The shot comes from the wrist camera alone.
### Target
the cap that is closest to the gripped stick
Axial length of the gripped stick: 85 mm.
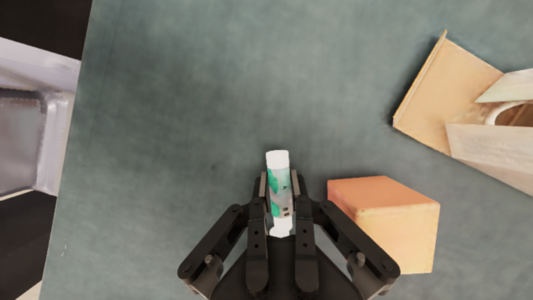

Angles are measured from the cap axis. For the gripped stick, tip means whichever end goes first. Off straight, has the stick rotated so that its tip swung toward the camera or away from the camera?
Toward the camera

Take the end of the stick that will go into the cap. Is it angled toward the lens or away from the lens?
Toward the lens

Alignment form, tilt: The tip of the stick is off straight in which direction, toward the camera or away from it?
The tip is off straight by 1.9° toward the camera.

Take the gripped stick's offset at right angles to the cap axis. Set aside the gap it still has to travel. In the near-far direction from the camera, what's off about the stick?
It's too near the camera.

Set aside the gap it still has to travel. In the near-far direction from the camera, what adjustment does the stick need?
Move it farther from the camera.

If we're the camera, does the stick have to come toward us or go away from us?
away from us

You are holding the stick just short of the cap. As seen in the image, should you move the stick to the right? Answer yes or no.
No

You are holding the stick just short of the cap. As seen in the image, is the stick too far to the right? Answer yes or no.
Yes

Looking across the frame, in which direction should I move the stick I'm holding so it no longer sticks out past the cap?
To the left.
